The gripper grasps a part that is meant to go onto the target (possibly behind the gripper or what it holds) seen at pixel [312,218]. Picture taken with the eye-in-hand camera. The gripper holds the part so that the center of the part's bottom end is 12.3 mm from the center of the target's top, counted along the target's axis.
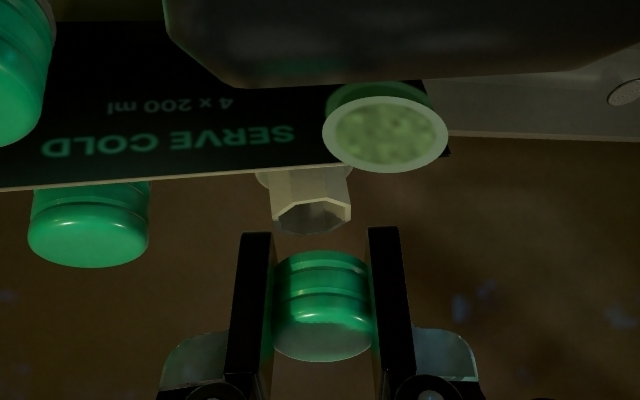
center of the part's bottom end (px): (320, 279)
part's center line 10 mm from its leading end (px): (321, 315)
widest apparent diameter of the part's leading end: 102 px
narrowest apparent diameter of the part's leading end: 55 px
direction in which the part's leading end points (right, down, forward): [-0.02, -0.75, 0.66]
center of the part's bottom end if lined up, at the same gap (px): (319, 265)
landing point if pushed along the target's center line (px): (314, 234)
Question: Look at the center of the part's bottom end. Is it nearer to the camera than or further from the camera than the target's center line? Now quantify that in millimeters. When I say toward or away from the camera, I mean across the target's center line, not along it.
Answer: 9.4 mm further
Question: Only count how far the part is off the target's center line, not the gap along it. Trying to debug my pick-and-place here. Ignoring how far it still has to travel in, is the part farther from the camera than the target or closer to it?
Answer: Farther
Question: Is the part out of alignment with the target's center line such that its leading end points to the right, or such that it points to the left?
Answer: right
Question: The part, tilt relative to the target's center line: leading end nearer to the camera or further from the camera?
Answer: further
